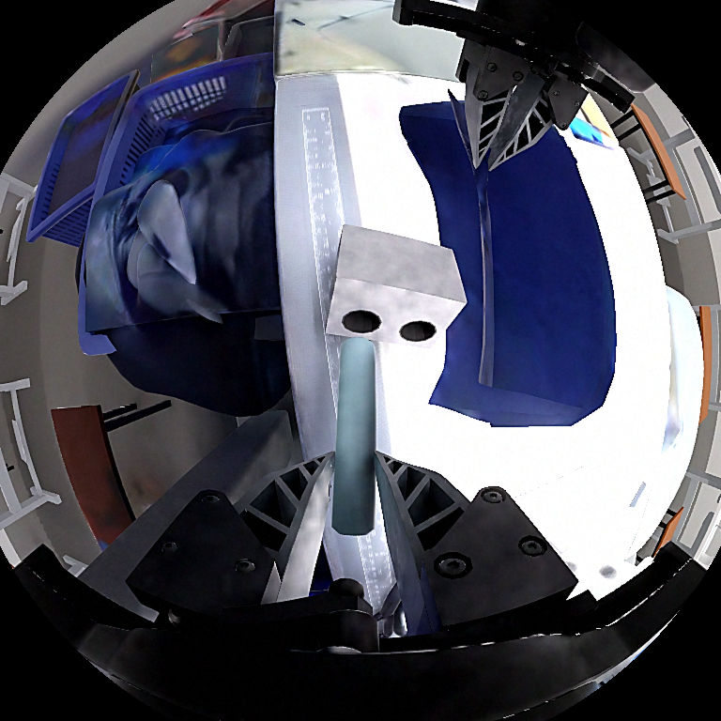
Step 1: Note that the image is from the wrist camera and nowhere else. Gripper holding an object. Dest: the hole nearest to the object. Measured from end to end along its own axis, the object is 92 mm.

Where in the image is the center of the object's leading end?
[357, 342]

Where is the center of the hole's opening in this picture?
[361, 322]

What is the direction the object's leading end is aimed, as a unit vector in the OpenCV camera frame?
[0.02, -0.87, 0.50]

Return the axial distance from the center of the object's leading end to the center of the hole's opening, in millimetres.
12.2 mm

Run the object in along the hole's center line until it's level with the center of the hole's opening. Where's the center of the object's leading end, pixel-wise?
[358, 323]

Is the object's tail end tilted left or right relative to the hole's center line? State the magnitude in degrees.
Right, 0.9 degrees

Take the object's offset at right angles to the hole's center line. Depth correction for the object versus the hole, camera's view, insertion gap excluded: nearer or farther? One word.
nearer

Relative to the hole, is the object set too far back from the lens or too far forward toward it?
Too far back from the lens, 1.6 mm.
